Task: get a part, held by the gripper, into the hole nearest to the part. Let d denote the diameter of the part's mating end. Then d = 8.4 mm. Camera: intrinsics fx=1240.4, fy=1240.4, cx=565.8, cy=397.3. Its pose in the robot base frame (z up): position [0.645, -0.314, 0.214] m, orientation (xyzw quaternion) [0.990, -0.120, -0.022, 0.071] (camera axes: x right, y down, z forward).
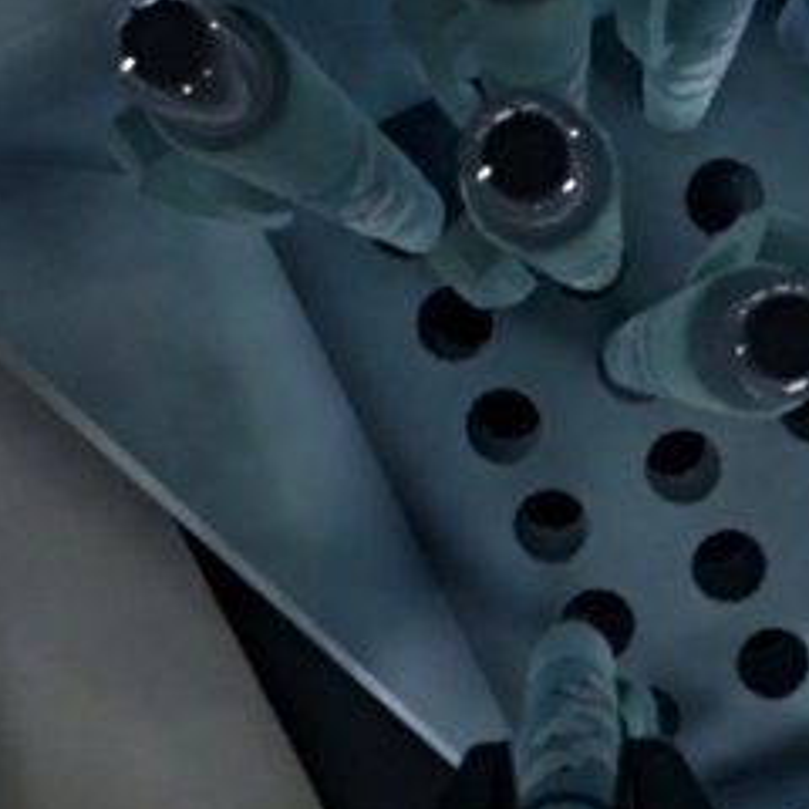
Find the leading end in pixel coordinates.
(573, 643)
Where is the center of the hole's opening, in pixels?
(597, 625)
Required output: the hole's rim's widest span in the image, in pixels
76 px
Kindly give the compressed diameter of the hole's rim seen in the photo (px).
72 px
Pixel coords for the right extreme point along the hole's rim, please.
(636, 626)
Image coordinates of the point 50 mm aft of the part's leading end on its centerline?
(569, 731)
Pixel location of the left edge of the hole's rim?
(559, 623)
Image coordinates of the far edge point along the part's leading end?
(572, 671)
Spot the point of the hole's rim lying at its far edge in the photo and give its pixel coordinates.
(596, 661)
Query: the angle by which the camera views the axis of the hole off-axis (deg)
19°
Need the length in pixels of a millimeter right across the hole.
6.5
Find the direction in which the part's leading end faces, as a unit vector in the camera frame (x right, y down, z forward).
[0.01, 0.00, 1.00]
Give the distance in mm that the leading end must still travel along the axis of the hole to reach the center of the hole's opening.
2.2 mm
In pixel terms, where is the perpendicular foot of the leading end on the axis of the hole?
(597, 629)
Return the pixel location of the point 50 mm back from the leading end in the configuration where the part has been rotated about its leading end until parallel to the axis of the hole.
(563, 794)
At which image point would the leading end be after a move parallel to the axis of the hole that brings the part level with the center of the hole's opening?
(573, 638)
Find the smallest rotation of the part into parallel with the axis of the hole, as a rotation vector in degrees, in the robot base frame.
[8, -3, 0]
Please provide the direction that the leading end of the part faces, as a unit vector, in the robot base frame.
[-0.05, -0.14, -0.99]
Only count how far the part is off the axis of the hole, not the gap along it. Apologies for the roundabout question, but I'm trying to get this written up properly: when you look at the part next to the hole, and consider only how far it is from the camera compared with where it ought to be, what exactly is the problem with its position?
It's too far from the camera
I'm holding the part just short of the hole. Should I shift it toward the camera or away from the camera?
I should shift it toward the camera.
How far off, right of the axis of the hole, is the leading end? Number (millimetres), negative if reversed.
-3.7
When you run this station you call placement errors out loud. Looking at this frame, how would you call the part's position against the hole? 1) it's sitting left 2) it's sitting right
1
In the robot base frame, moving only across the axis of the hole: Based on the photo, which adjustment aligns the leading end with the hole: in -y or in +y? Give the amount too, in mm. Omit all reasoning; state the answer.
+y, 1.2 mm
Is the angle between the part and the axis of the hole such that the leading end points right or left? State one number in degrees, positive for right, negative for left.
-1
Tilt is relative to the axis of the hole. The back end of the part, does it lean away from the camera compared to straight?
No
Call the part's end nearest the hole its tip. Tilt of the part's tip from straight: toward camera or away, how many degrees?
Away, 8°
